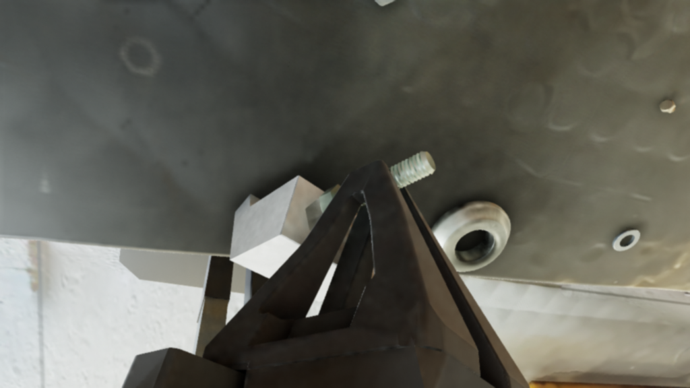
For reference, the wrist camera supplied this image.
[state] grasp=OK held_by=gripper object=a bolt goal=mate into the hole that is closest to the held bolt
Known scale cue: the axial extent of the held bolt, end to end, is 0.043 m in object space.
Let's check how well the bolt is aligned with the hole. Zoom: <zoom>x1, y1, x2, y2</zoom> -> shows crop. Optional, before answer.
<zoom>220, 80, 450, 310</zoom>
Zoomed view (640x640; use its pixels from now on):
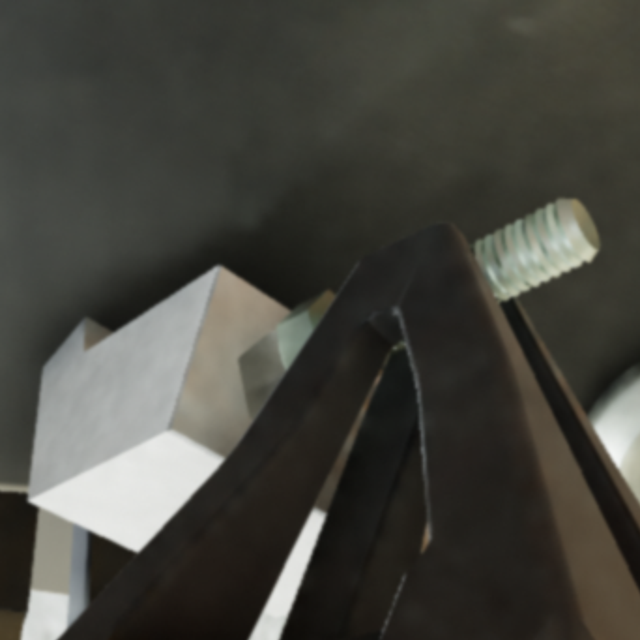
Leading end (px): (308, 360)
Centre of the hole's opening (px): (284, 386)
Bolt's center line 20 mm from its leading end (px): (427, 302)
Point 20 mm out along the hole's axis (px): (379, 340)
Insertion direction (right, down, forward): [-0.66, 0.34, 0.67]
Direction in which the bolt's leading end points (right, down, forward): [-0.79, 0.40, 0.47]
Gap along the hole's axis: 6.6 mm
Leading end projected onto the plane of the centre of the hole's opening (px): (279, 374)
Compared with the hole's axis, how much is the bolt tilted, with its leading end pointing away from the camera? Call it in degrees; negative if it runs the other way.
-14
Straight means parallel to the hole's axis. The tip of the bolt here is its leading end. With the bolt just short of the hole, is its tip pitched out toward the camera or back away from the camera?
Out toward the camera
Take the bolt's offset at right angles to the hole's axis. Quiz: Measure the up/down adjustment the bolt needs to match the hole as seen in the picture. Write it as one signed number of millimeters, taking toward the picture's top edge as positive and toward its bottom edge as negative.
-1.9 mm
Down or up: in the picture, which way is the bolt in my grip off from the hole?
up
